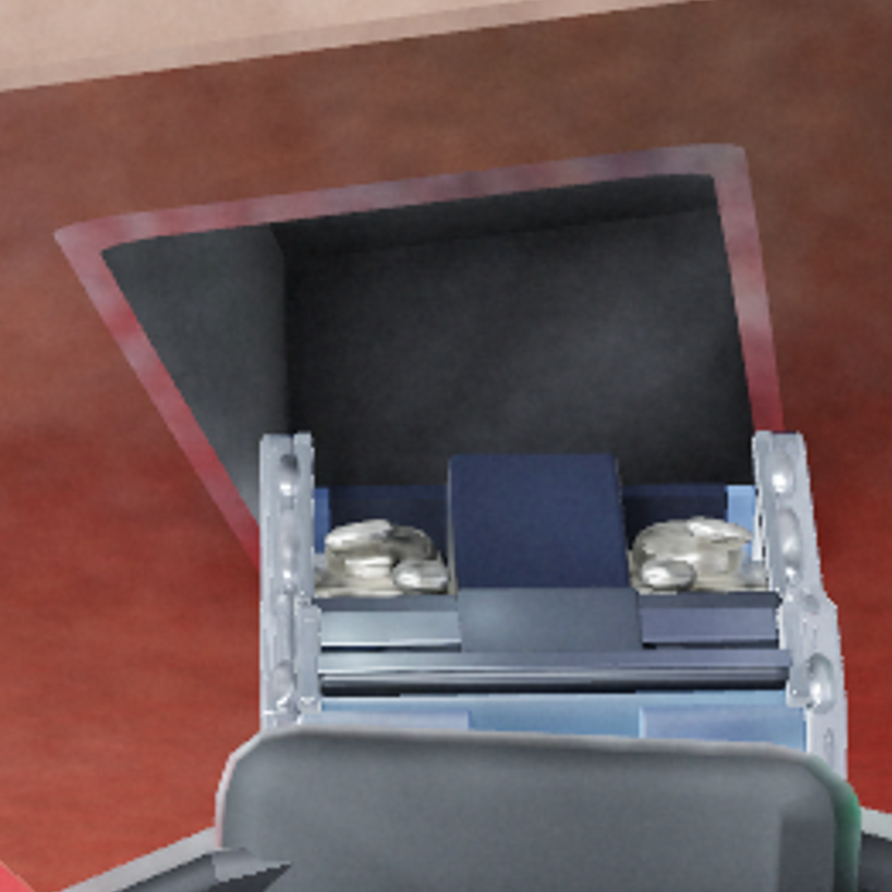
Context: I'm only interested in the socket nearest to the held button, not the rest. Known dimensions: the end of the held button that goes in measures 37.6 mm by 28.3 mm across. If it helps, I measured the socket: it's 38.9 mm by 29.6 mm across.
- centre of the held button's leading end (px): (517, 568)
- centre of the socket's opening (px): (471, 403)
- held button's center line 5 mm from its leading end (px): (521, 647)
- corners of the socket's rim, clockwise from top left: (92, 244), (714, 167), (770, 529), (290, 580)
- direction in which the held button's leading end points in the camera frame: [-0.06, -0.92, 0.39]
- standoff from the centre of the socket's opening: 5.1 mm
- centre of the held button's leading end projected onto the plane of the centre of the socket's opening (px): (513, 487)
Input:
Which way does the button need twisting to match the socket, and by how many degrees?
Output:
Counterclockwise, 13°
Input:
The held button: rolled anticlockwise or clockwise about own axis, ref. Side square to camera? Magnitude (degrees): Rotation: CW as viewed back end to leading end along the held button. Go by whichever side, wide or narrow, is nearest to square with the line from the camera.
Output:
5° clockwise
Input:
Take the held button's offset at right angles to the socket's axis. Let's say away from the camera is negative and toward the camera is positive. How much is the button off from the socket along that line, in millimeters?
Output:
-10.2 mm
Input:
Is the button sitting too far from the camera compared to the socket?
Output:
Yes
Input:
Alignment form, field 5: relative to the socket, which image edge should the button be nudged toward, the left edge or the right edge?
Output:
Left edge
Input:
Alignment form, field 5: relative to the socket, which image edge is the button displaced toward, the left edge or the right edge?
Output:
Right edge
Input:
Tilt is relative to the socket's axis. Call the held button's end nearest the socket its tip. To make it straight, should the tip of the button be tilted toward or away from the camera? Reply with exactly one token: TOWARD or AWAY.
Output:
TOWARD
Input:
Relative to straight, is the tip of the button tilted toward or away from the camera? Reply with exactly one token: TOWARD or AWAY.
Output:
AWAY
